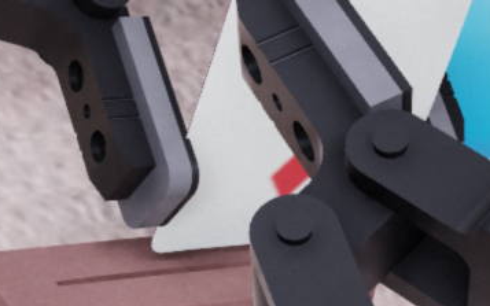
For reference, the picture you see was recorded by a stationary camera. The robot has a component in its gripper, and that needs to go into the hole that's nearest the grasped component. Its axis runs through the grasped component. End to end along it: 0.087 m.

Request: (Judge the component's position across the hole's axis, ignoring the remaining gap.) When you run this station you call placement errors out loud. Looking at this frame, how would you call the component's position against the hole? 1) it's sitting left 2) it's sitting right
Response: 2
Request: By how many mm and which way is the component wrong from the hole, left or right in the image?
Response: 15.3 mm right
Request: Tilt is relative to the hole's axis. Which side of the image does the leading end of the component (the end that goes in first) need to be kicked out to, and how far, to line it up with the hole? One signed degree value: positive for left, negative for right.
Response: -5°
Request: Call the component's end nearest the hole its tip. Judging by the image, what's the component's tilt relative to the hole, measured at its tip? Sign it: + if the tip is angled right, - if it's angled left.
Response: -5°
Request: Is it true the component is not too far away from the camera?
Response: No
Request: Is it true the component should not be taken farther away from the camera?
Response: Yes
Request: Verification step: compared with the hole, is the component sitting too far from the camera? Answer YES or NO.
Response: YES
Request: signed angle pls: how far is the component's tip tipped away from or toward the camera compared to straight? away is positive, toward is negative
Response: +6°
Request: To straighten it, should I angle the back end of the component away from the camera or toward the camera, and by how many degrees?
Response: Away from the camera, 6 degrees
